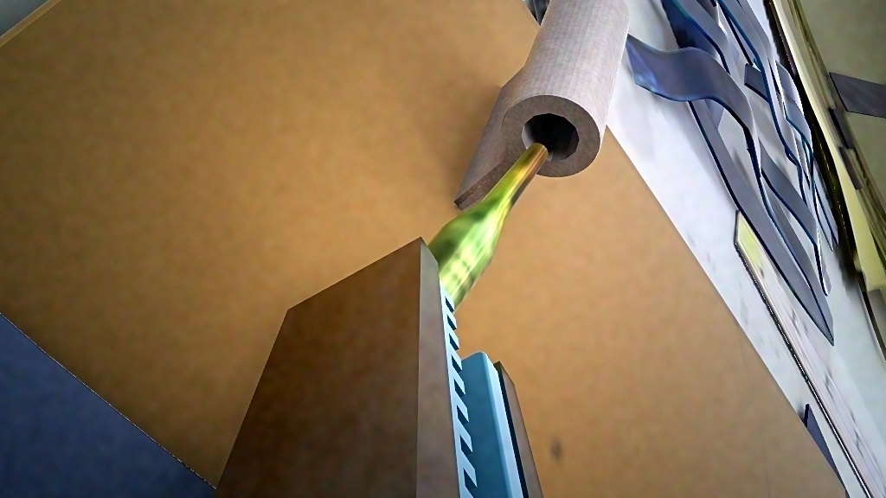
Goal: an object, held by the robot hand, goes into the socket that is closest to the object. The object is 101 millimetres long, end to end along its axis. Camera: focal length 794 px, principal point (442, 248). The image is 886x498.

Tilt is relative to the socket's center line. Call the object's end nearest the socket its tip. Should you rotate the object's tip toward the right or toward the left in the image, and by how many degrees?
Toward the left, 12°
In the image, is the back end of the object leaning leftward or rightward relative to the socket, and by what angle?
Leftward, 12°
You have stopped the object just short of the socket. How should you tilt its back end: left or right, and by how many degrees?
Right, 12°
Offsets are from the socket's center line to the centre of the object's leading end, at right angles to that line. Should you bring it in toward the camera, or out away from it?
In toward the camera
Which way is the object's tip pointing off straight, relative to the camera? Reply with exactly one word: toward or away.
away
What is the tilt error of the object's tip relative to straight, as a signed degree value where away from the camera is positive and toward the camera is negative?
+2°
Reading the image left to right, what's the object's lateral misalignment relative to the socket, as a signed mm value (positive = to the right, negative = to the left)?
-1.0 mm
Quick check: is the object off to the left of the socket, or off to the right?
It's off to the left.
